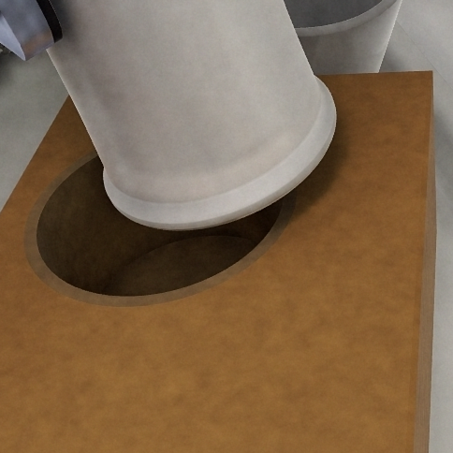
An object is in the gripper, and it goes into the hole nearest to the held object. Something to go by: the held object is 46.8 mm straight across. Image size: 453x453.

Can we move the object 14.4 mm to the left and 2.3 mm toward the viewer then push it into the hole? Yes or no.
No. Swing the object's tail end 8° to the right, pivoting on its leading end. Then make that move, and push it straight in.

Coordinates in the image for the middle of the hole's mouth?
[160, 204]

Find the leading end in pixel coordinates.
[220, 146]

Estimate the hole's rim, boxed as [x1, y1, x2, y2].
[37, 130, 283, 296]

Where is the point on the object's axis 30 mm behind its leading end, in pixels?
[160, 10]

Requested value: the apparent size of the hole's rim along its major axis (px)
254 px

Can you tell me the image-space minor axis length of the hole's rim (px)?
155 px

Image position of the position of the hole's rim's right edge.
[280, 172]

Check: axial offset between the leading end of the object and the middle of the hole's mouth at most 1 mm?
no

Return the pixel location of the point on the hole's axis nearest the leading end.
[149, 172]

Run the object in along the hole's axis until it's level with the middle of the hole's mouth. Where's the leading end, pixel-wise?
[228, 178]
